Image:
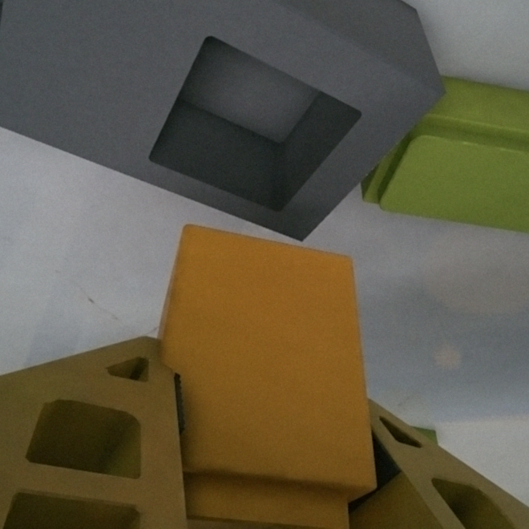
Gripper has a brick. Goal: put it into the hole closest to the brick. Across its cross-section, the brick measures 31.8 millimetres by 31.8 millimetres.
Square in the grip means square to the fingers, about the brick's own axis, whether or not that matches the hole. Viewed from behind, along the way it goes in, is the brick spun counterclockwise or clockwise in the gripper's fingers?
counterclockwise

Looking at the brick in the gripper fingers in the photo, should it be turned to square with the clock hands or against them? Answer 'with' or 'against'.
with

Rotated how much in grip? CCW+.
+13°

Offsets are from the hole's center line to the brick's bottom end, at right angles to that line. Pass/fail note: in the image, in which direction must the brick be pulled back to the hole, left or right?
Left

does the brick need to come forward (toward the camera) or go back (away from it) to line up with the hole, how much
forward, 18 mm

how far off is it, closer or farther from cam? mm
farther, 18 mm

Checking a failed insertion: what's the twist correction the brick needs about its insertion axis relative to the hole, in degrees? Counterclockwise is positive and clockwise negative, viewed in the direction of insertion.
-12°

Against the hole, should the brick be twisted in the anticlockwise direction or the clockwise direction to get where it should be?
clockwise

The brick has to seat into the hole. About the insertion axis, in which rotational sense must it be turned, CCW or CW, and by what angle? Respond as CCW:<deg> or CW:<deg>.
CW:12
